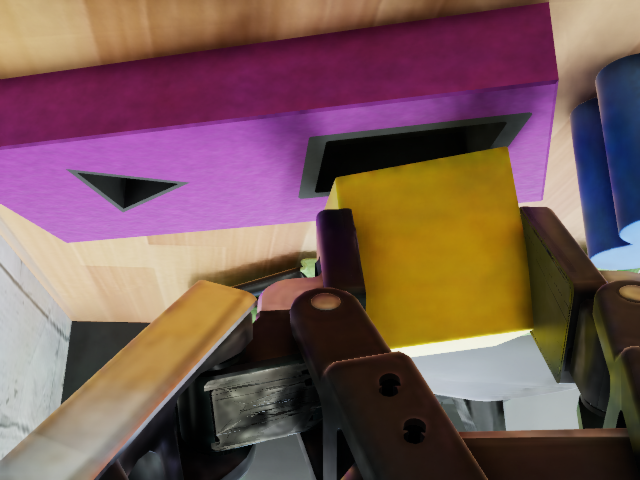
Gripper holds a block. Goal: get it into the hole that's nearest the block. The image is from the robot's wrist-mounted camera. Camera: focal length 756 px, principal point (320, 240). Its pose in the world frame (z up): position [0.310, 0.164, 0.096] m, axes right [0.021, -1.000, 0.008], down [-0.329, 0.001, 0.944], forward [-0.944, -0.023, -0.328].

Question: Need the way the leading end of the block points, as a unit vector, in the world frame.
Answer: [0.08, 0.11, -0.99]
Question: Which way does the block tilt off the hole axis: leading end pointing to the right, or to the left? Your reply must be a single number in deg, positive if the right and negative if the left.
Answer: -5
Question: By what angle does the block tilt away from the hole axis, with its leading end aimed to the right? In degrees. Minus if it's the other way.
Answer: -5
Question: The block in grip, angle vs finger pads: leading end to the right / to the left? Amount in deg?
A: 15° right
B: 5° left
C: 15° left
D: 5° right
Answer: B
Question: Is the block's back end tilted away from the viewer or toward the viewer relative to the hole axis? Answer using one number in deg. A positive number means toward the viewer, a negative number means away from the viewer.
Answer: -5
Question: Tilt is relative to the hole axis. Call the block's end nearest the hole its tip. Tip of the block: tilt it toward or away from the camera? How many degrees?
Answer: Away, 5°
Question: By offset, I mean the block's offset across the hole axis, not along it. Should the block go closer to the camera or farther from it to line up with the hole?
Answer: Closer
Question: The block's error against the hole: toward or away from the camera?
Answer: Away
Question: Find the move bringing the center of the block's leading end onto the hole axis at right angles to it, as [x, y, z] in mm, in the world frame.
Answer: [3.5, 1.4, 0.0]
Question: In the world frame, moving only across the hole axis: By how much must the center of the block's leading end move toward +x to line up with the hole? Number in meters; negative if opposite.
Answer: 0.0035
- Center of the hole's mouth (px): (401, 160)
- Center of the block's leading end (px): (406, 182)
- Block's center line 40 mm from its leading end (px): (431, 347)
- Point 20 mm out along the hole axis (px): (405, 239)
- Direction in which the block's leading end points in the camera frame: [-0.11, -0.96, 0.25]
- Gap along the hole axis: 0.0042 m
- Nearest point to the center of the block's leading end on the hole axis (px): (402, 177)
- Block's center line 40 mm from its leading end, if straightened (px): (414, 346)
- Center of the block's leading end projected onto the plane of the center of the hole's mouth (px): (405, 166)
